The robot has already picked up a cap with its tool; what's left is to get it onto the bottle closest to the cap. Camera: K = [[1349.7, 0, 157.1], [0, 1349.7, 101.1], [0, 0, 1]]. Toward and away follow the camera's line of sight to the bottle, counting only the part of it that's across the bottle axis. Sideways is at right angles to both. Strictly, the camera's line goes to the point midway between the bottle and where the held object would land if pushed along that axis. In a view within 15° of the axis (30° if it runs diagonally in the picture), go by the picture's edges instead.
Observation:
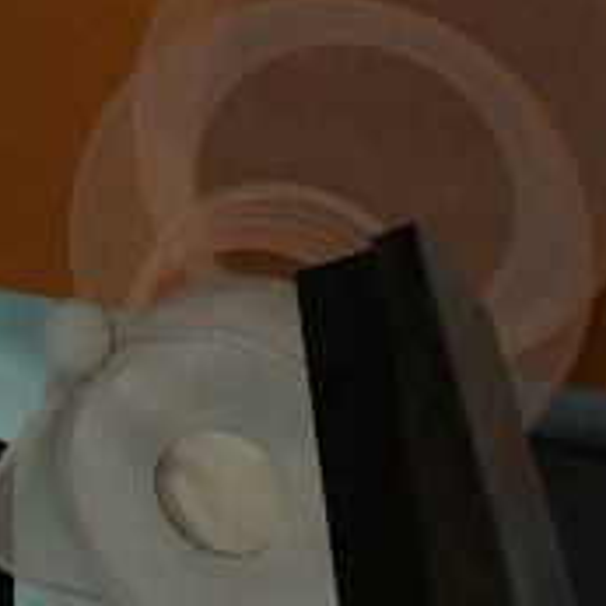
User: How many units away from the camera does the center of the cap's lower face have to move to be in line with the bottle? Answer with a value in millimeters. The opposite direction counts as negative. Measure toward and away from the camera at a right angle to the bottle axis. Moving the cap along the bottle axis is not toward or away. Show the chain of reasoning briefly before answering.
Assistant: Leading end at [259, 433], bottle at [258, 375]
Gap along the axis ≈ 8.1 mm
Pushed straight on, it lands at [274, 399]
Its miss has a component of 13.5 px further from the camera
Scale that way ≈ 7.09 px/mm
Offset = 13.5 / 7.09 = 1.9 mm
=> -1.9
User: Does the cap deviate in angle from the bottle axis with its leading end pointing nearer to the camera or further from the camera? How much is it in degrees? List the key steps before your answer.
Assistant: If it were straight, the cap would be seen about 33° from end-on
It's seen about 30° from end-on
Its back end leans 33 - 30 = 3° nearer to the camera, so its leading end points further from the camera
=> Further, 3 degrees
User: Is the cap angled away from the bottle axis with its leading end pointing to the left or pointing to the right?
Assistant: Right
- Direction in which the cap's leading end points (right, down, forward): [0.34, -0.20, 0.92]
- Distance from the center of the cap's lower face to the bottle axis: 3.5 mm
